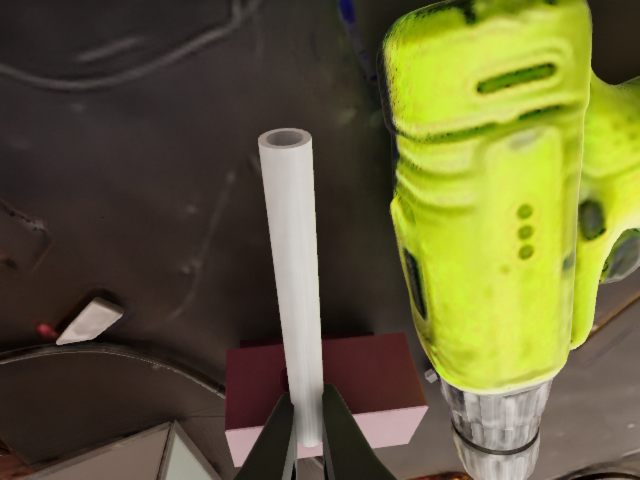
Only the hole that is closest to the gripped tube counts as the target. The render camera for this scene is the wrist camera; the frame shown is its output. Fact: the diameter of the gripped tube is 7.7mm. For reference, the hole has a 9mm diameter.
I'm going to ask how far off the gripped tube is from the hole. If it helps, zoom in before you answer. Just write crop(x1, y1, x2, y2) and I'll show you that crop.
crop(230, 310, 400, 480)
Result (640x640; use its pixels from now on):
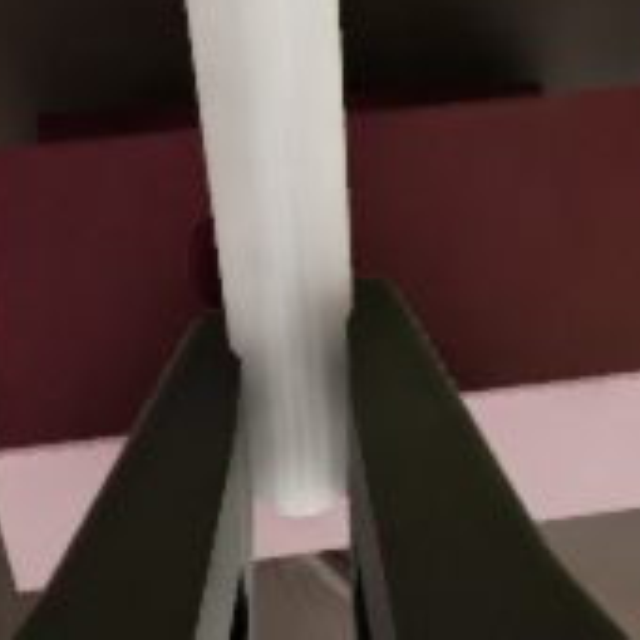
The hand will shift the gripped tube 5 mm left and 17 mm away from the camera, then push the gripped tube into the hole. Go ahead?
Not yet. Swing the gripped tube's tail end 5.2 degrees right and 9.3 degrees toward the camera, pivoting on its leading end. Then make that move, and guide it straight in.
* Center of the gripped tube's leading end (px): (302, 460)
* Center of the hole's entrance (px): (241, 259)
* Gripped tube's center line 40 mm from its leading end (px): (266, 52)
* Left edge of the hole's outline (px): (183, 256)
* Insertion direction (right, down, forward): [-0.05, 0.70, 0.71]
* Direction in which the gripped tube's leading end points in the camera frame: [0.03, 0.81, 0.59]
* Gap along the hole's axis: 6 mm
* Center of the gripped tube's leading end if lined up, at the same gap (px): (242, 221)
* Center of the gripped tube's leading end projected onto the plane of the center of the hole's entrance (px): (298, 492)
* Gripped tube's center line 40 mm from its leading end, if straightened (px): (332, 158)
